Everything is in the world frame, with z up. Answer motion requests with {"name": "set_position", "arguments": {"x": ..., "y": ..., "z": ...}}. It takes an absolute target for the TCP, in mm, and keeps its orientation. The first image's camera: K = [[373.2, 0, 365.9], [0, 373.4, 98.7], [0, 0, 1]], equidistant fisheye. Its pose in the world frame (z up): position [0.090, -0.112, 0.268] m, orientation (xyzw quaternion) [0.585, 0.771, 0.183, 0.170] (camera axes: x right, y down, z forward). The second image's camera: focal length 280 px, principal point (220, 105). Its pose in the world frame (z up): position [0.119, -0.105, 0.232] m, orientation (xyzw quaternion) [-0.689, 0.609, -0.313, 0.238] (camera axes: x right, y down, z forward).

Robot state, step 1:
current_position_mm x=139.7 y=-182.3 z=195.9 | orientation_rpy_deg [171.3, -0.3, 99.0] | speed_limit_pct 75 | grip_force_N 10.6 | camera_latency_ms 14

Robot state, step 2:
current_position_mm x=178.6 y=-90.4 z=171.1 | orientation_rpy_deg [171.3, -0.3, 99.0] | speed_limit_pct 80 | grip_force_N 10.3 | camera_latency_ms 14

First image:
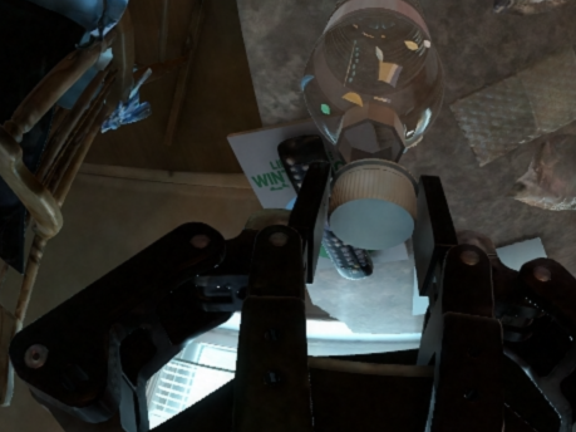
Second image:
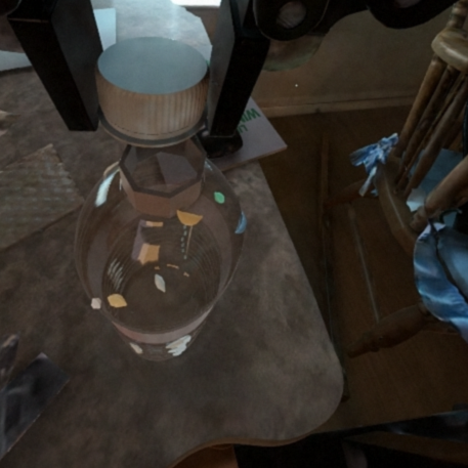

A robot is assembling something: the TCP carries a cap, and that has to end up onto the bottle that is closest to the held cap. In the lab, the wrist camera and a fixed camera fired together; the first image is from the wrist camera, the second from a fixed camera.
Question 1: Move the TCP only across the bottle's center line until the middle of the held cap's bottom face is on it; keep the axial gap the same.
{"name": "set_position", "arguments": {"x": 167.5, "y": -95.4, "z": 171.1}}

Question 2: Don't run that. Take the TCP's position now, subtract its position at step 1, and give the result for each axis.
x=38.9 y=91.9 z=-24.8

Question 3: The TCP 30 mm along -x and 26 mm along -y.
{"name": "set_position", "arguments": {"x": 148.6, "y": -116.4, "z": 171.1}}

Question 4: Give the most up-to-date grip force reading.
10.3 N
